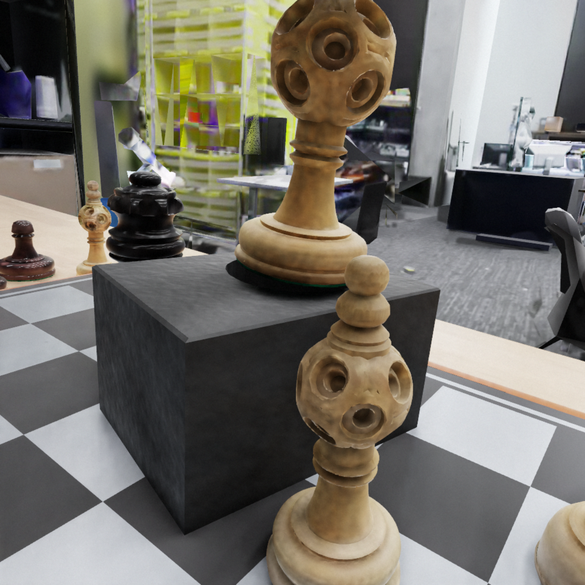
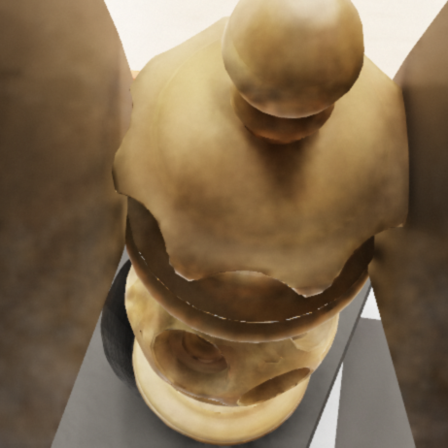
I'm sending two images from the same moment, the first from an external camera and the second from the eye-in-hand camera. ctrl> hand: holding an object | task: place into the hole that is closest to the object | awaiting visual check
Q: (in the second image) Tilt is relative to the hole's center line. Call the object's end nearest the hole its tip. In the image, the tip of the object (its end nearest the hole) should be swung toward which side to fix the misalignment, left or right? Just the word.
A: right
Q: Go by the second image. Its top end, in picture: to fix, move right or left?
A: left
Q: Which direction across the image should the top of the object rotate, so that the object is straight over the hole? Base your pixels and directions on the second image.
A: Left
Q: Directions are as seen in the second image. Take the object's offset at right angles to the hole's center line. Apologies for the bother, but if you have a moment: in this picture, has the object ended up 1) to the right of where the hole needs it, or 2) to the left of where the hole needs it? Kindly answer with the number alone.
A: 1
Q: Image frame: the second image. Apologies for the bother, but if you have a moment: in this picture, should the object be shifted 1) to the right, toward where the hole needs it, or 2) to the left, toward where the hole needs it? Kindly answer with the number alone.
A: 2
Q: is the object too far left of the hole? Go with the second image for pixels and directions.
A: no
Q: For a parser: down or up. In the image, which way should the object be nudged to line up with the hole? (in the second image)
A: up
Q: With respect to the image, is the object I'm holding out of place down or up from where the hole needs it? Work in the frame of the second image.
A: down
